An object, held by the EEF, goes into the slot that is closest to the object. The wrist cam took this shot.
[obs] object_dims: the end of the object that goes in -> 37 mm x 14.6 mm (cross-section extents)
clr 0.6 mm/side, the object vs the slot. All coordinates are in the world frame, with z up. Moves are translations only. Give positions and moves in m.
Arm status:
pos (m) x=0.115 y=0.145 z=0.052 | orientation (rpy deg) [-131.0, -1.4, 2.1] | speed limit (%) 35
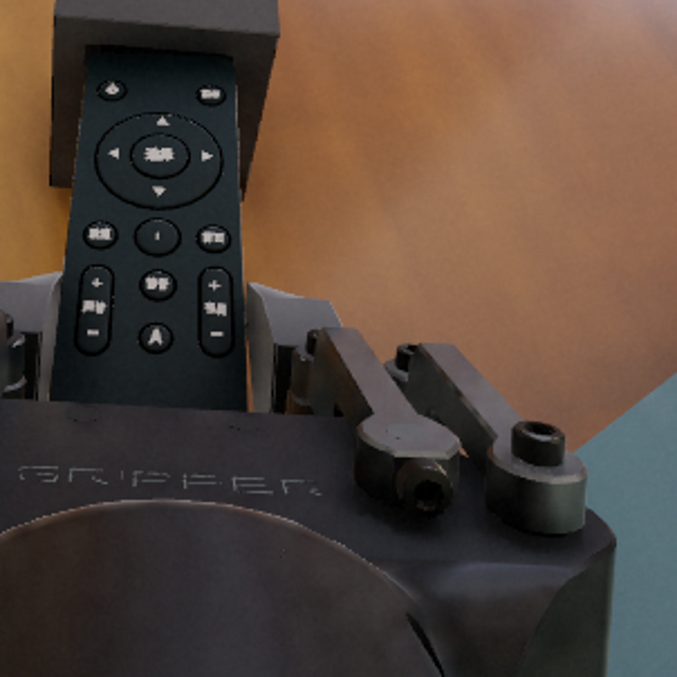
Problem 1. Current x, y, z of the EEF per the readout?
x=0.115 y=0.145 z=0.052
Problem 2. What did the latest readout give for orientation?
[-131.0, -1.4, 2.1]
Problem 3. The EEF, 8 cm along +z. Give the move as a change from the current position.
x=0.000 y=0.000 z=0.080
